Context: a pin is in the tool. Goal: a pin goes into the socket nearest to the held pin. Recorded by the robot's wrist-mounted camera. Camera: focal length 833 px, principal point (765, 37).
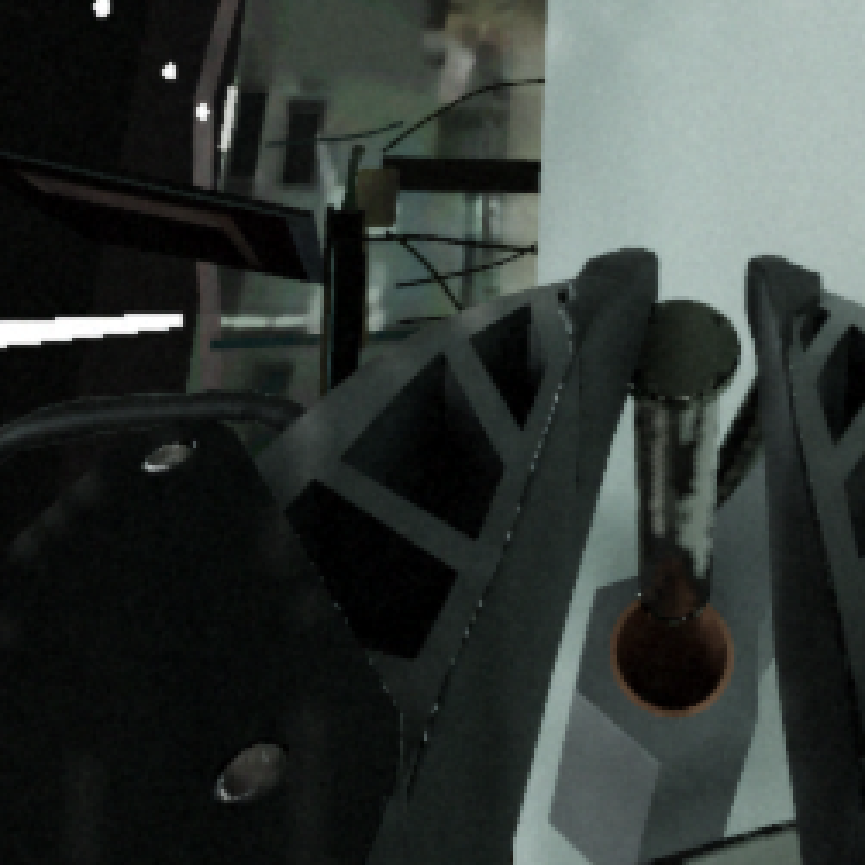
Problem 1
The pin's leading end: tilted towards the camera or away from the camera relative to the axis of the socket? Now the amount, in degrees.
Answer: 12° away
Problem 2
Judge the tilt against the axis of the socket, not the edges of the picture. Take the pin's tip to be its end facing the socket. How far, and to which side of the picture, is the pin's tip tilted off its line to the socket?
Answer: 7° to the right
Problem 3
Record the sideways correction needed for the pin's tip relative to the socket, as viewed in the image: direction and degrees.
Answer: Left, 7°
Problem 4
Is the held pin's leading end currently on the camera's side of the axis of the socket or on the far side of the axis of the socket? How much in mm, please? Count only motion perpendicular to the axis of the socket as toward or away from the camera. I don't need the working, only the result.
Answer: 7 mm to the far side
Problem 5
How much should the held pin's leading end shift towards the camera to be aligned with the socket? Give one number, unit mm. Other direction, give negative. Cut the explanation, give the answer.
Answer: 7
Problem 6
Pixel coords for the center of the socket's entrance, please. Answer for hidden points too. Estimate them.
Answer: (672, 649)
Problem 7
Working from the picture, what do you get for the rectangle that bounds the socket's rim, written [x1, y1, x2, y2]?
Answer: [616, 596, 727, 709]
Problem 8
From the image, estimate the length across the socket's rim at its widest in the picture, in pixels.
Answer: 115
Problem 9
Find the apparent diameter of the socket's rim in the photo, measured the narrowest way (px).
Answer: 110
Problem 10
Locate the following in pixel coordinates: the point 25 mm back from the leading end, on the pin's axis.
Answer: (675, 498)
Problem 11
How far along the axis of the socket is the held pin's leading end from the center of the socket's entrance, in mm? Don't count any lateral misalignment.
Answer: 4 mm
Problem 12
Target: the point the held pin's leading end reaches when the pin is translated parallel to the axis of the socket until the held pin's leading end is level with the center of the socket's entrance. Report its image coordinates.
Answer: (670, 606)
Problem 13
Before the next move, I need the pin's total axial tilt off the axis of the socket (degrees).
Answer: 14
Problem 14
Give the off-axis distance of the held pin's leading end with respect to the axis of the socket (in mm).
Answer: 7
